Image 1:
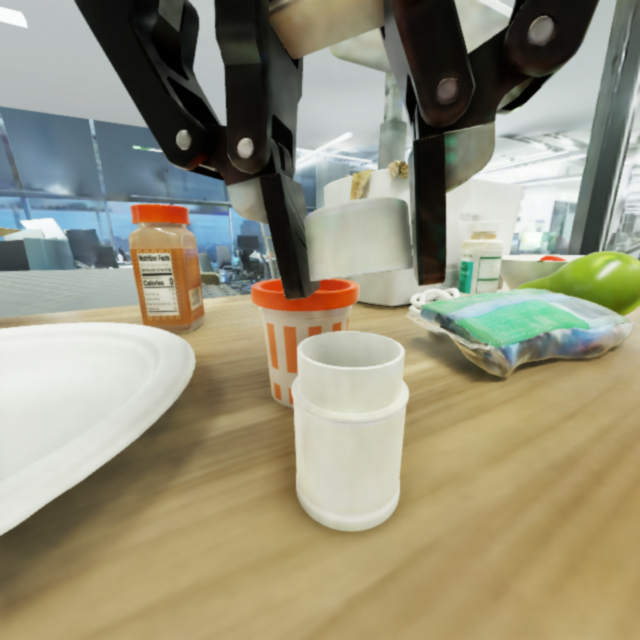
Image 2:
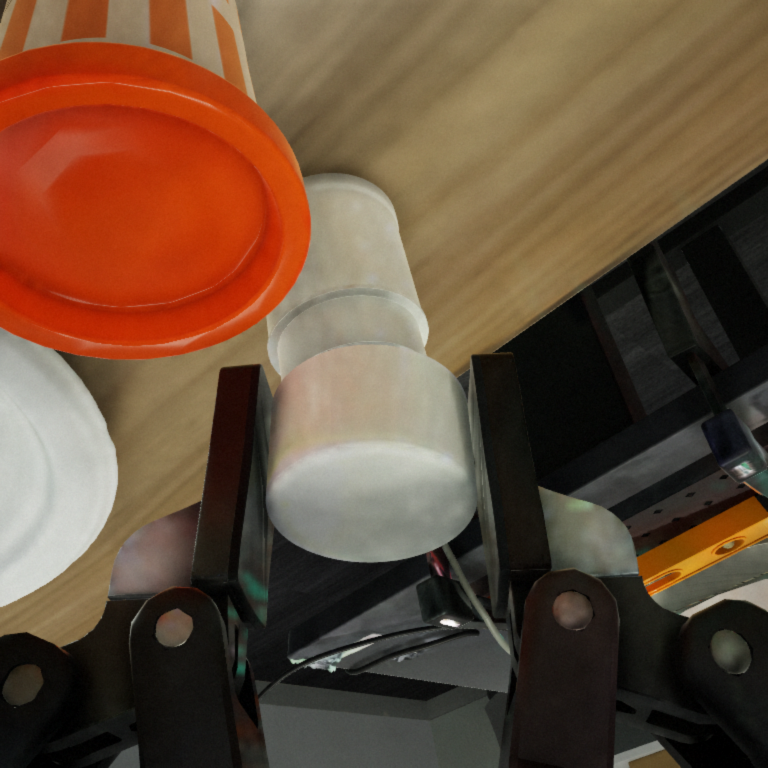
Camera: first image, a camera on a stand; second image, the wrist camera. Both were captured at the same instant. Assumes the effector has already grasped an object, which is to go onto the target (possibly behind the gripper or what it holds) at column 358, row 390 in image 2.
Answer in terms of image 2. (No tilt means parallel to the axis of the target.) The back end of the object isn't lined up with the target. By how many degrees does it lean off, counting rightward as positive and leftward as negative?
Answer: -7°

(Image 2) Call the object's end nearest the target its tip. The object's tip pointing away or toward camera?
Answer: away

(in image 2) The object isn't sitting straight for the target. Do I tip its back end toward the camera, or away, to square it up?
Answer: Away

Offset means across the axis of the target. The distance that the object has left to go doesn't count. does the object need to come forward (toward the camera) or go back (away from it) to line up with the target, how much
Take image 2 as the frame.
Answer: back, 17.9 mm
